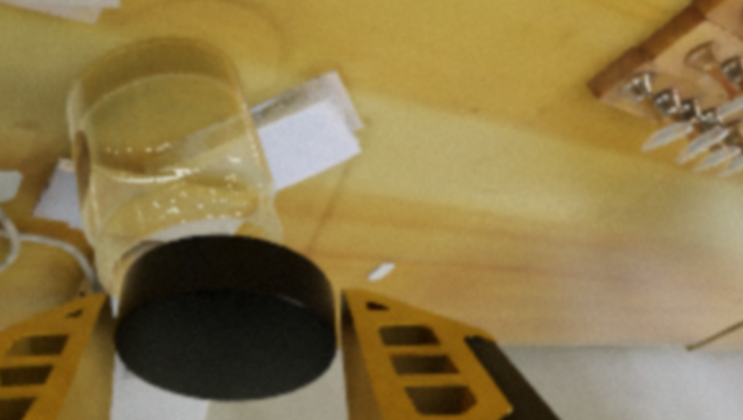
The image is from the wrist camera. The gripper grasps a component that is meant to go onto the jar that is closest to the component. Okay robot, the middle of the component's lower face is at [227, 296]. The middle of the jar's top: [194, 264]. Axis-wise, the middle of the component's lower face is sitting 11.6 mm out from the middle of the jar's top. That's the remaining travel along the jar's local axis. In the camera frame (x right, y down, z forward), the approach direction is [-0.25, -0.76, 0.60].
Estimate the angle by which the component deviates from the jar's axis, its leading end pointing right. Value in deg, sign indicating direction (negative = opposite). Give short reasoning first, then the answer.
Leading end at [227, 296]
10 mm back along its center line: [226, 336]
If it were straight, that would be at [238, 337]
The difference has a component of 11.7 px left
At about 4.55 px/mm, that's 11.7 / 4.55 = 2.6 mm
Its rear end leans asin(2.6 / 10) = 15° that way, so its leading end points right
=> +15

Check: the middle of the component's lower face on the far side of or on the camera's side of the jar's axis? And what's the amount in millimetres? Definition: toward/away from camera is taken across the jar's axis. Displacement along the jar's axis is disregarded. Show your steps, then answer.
Leading end at [227, 296], jar at [194, 264]
Gap along the axis ≈ 11.6 mm
Pushed straight on, it lands at [216, 252]
Its miss has a component of 6.3 px towards the camera
Scale that way ≈ 1.89 px/mm
Offset = 6.3 / 1.89 = 3.3 mm
=> camera's side, 3.3 mm

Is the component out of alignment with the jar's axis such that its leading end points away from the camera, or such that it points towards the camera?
away
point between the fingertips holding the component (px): [227, 314]
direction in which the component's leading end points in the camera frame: [0.02, -0.70, 0.72]
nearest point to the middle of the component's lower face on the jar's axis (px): [204, 308]
